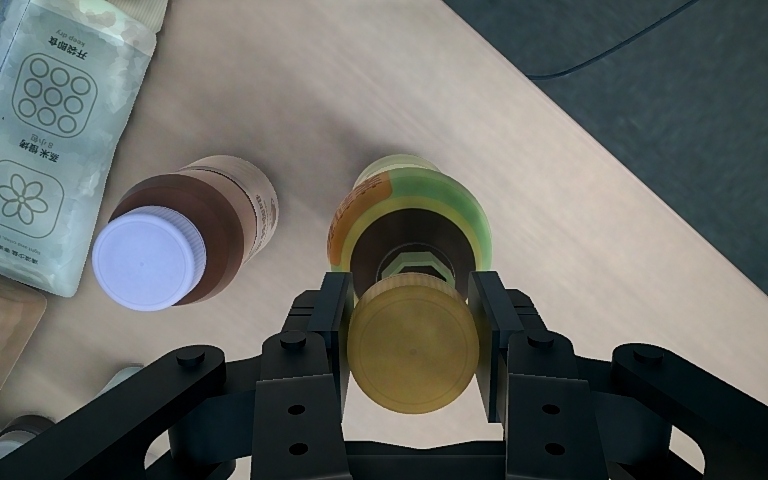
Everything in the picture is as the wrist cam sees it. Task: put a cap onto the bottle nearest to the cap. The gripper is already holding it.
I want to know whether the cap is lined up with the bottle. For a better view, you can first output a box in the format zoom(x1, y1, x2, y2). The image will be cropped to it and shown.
zoom(310, 190, 600, 480)
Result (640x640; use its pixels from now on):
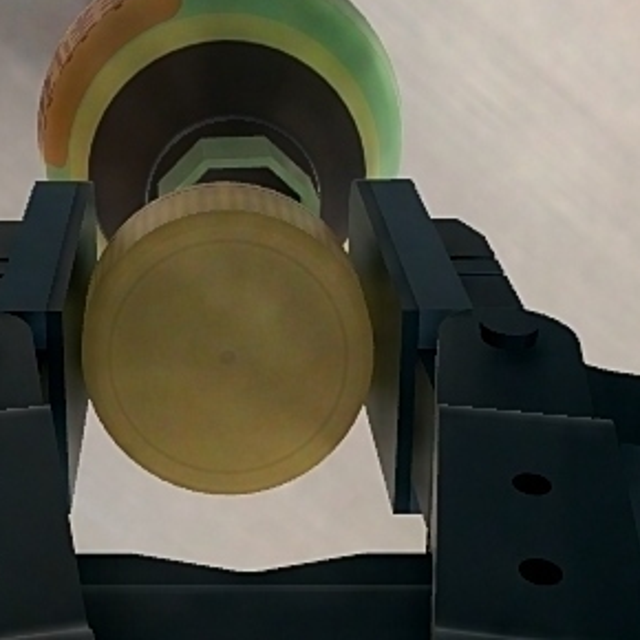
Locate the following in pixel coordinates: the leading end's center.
(224, 316)
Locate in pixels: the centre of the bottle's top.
(239, 235)
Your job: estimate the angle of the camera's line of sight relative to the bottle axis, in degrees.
19
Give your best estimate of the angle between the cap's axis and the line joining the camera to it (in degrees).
15
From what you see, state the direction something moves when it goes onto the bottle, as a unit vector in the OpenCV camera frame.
[-0.01, -0.23, 0.97]
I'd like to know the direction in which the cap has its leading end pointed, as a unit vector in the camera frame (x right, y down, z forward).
[0.02, -0.10, 0.99]
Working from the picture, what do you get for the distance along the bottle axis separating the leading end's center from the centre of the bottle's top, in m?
0.0510
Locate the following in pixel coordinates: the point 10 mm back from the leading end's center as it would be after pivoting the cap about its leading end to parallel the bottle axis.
(229, 351)
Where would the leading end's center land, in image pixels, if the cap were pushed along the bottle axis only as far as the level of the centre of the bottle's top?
(205, 190)
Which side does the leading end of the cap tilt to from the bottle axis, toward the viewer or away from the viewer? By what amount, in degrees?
8° away
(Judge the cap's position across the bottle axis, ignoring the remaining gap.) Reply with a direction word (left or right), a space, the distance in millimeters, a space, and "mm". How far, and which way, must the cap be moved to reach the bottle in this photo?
right 3.9 mm
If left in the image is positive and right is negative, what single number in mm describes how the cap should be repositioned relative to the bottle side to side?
-3.9 mm
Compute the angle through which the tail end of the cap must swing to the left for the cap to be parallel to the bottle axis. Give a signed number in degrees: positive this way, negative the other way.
0
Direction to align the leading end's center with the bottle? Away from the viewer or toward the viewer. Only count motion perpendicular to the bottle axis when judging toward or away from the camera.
away
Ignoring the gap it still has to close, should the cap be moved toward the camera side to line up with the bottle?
No
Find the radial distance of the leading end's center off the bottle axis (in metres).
0.0089
